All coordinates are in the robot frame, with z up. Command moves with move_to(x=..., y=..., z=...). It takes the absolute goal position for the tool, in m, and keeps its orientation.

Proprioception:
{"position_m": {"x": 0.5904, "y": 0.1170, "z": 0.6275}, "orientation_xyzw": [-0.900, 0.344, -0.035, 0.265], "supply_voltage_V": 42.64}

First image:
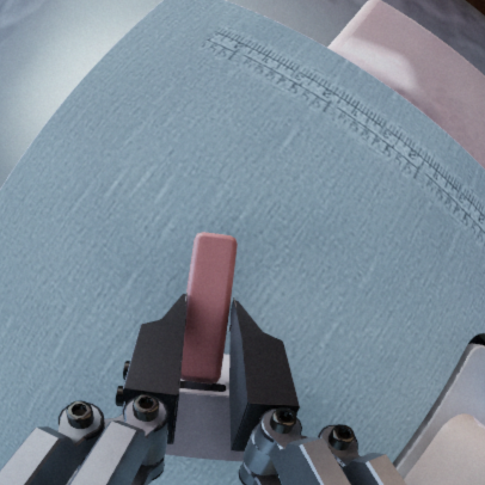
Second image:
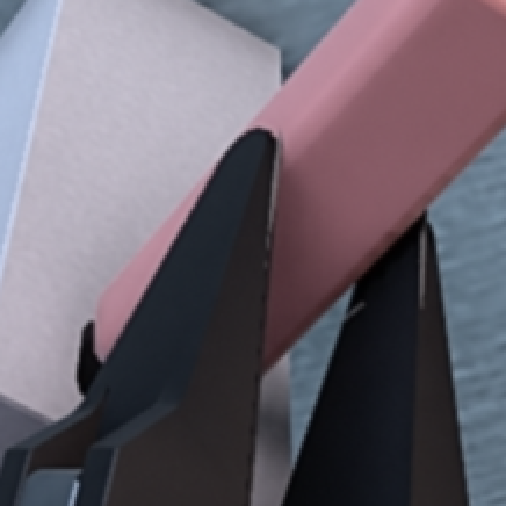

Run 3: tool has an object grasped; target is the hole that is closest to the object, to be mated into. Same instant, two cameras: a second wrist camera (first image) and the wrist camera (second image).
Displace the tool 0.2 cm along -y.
move_to(x=0.5904, y=0.1150, z=0.6275)

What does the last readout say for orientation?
[-0.900, 0.344, -0.035, 0.265]
